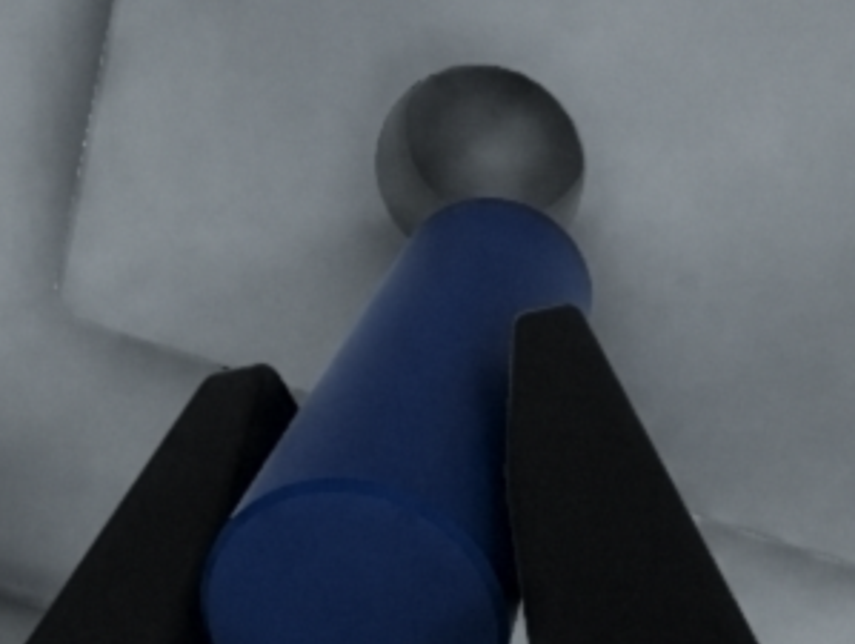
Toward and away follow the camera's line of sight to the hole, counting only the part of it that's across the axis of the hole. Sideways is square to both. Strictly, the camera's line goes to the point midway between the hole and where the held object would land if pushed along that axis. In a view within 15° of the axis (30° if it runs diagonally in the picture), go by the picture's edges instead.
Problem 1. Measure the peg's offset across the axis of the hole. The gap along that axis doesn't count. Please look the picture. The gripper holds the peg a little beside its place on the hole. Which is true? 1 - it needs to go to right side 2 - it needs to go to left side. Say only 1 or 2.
2
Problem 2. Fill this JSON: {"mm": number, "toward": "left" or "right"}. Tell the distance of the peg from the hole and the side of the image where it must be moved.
{"mm": 4.8, "toward": "left"}
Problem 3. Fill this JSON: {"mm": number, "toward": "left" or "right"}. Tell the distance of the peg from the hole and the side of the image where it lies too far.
{"mm": 4.8, "toward": "right"}
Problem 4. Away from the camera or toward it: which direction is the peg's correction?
Toward the camera.
